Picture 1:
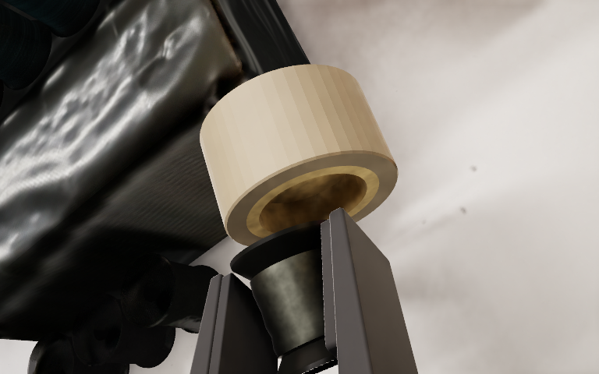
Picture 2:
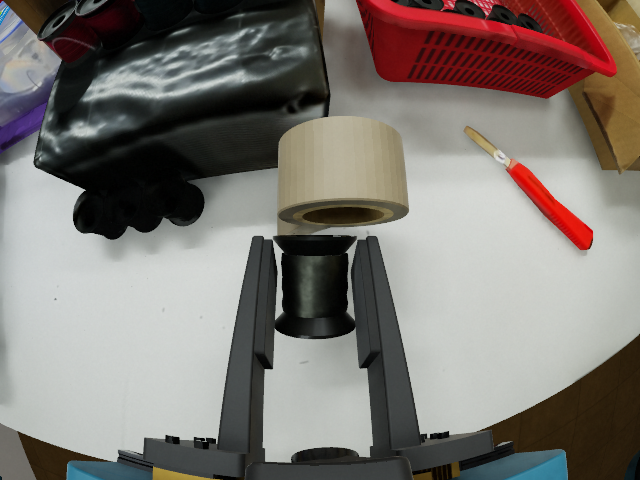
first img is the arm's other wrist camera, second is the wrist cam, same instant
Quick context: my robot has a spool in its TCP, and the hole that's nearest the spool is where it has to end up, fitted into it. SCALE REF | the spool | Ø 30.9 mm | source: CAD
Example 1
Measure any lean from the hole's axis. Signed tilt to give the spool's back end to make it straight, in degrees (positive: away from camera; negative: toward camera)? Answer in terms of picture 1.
-9°

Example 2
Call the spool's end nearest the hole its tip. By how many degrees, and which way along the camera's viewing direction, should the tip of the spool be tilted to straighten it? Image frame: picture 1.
9° away from the camera

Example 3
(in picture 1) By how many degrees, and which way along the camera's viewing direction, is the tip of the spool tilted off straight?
9° toward the camera

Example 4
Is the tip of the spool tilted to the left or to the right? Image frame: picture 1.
The tip is tilted to the left.

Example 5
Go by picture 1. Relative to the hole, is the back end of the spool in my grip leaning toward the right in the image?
Yes

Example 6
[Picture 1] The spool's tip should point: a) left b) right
b

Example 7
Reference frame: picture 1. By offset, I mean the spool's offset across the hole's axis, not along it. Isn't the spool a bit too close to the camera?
No

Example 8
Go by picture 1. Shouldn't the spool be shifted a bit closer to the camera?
Yes

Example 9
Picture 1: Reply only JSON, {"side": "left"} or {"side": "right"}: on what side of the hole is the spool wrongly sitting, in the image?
{"side": "left"}

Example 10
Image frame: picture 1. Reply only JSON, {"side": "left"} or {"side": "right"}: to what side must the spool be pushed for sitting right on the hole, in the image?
{"side": "right"}

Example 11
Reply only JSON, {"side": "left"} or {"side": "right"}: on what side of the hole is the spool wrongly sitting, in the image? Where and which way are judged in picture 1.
{"side": "left"}
